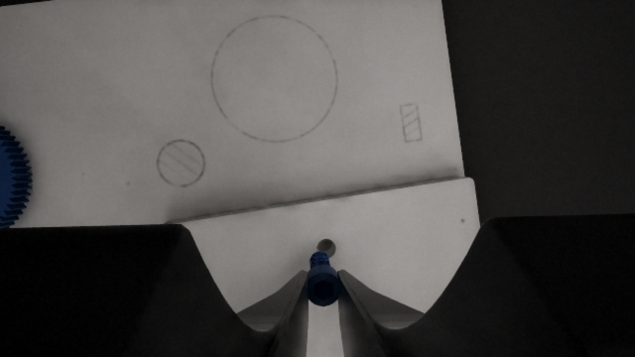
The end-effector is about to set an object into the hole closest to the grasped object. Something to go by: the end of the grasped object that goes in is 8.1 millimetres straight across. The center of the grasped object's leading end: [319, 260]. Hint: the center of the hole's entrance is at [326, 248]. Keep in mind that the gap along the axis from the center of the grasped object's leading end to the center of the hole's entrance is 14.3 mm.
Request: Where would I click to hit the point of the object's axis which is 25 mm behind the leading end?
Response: [322, 285]

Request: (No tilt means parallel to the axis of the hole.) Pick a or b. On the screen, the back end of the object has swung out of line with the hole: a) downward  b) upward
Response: a

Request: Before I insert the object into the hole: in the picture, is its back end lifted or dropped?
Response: Dropped

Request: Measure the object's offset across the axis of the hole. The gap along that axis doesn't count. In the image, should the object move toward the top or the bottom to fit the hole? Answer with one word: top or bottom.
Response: top

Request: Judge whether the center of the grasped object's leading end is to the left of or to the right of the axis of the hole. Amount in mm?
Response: Left, 4 mm

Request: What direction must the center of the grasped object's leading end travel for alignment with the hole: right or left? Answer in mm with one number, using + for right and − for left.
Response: 4

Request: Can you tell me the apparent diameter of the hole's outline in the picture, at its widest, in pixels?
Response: 19 px

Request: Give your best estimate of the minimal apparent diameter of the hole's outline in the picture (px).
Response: 19 px

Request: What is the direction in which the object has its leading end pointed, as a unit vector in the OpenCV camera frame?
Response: [-0.05, -0.14, 0.99]

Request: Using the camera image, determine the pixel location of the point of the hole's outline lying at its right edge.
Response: [335, 248]

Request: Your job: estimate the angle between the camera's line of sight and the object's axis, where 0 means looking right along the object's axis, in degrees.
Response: 21°

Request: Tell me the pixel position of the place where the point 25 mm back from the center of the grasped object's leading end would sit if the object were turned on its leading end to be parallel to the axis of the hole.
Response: [324, 278]

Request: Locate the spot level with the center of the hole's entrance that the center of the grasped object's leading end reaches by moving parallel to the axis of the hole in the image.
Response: [317, 252]

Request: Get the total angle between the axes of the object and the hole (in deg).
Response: 7°
